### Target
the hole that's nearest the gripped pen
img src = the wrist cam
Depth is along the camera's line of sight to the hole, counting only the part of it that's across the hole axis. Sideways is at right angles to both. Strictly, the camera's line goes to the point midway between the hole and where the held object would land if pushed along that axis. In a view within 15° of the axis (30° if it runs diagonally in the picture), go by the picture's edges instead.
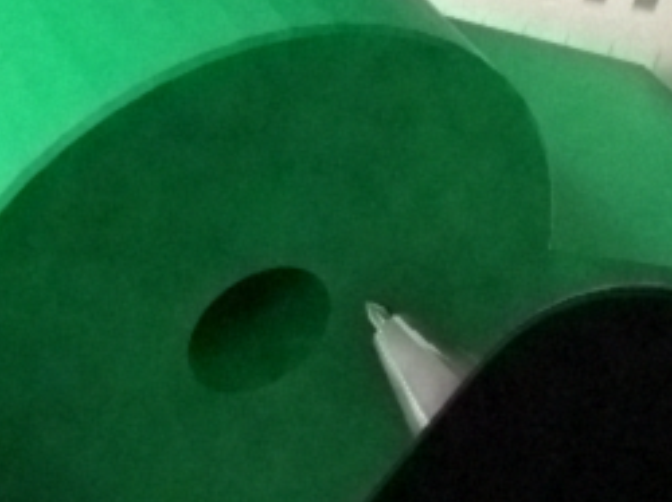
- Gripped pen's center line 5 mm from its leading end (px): x=406, y=347
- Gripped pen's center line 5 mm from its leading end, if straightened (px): x=398, y=340
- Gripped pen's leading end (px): x=368, y=302
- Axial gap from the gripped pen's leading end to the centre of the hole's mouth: 4.7 mm

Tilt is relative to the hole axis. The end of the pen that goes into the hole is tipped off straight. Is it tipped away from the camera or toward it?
toward

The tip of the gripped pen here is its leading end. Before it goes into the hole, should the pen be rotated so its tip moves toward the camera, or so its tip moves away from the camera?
It should be rotated so its tip moves away from the camera.

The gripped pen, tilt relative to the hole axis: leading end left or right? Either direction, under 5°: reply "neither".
neither
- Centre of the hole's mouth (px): x=260, y=330
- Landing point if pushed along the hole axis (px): x=341, y=267
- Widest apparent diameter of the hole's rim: 159 px
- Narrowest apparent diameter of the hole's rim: 103 px
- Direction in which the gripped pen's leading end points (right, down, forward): [-0.65, -0.62, 0.44]
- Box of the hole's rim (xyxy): [187, 267, 330, 393]
